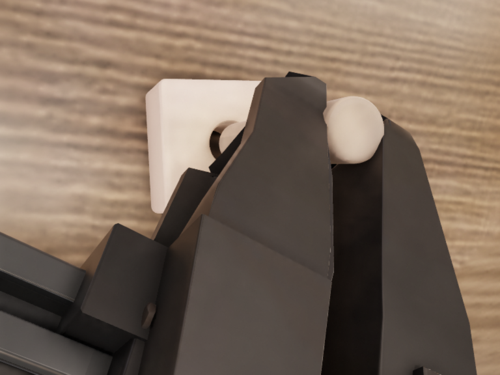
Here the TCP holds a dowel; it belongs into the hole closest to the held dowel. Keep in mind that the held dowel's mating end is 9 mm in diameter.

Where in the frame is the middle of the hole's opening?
(232, 143)

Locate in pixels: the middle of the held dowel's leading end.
(238, 143)

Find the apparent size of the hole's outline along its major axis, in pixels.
46

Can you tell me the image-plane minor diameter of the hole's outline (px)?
43

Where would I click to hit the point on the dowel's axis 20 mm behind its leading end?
(273, 138)

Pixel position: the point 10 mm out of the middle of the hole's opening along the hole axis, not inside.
(249, 138)

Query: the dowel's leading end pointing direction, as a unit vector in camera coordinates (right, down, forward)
[-0.33, -0.02, 0.94]

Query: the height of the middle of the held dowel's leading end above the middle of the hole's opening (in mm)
2.1

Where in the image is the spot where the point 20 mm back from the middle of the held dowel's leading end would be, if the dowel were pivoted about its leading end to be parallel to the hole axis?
(278, 132)

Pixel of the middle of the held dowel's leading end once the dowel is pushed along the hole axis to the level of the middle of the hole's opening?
(235, 145)

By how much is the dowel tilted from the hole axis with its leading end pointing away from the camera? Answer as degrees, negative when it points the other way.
3

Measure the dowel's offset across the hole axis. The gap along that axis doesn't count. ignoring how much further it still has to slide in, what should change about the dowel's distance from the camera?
make it closer

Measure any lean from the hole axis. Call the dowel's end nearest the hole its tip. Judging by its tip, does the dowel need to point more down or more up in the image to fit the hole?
down

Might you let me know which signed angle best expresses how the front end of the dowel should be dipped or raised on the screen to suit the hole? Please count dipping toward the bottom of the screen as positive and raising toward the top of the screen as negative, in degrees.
+2°
